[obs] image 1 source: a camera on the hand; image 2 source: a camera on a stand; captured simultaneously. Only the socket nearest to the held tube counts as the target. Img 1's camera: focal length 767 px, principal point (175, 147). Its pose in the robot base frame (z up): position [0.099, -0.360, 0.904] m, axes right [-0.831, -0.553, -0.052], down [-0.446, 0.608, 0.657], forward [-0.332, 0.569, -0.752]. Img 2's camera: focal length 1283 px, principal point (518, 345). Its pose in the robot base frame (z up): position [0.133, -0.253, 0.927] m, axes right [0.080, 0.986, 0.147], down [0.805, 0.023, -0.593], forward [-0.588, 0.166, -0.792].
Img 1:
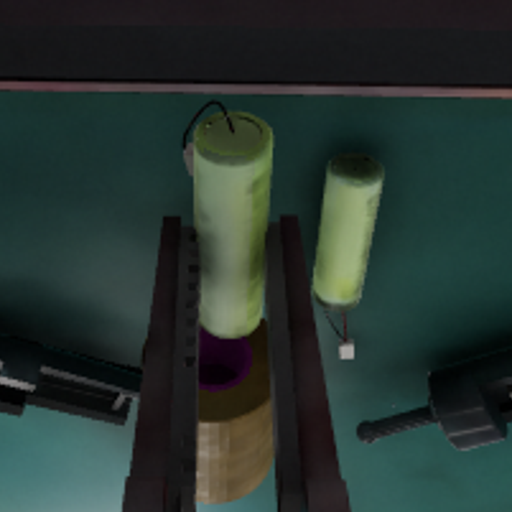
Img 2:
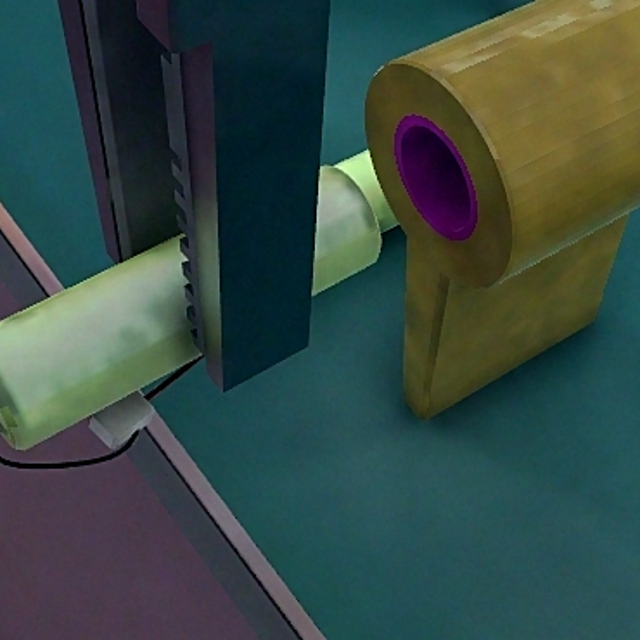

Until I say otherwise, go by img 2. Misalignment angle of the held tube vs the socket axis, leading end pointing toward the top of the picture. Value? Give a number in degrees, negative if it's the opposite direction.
1

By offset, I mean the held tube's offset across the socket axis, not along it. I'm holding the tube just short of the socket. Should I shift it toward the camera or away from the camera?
I should shift it toward the camera.

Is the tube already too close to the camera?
No
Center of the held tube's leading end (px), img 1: (229, 315)
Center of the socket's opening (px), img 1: (212, 355)
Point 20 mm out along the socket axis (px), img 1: (213, 301)
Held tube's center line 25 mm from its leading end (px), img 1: (230, 236)
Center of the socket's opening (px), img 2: (434, 179)
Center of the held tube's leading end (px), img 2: (354, 211)
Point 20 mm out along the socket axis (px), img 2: (309, 239)
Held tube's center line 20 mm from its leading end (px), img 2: (224, 278)
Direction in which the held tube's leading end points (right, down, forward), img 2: [0.76, -0.46, 0.45]
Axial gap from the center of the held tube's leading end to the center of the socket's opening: 10 mm
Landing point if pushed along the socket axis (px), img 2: (417, 181)
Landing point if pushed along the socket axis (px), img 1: (228, 342)
